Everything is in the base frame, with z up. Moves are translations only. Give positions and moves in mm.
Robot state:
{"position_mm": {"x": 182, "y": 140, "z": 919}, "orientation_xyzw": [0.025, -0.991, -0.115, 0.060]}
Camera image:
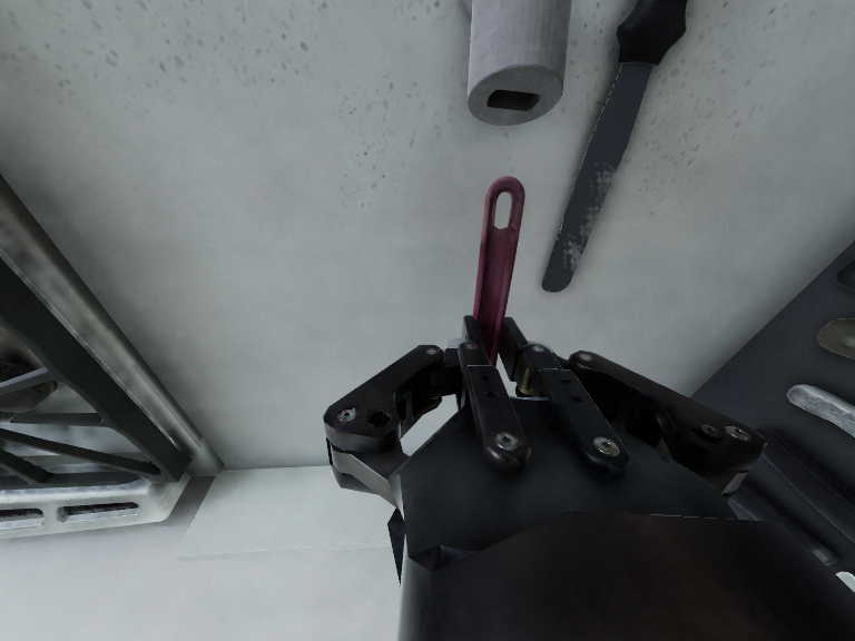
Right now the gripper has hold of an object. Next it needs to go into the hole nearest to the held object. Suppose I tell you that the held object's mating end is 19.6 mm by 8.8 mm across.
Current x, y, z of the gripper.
{"x": 182, "y": 140, "z": 919}
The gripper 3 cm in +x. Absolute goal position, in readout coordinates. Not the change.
{"x": 212, "y": 140, "z": 919}
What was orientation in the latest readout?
[0.025, -0.991, -0.115, 0.060]
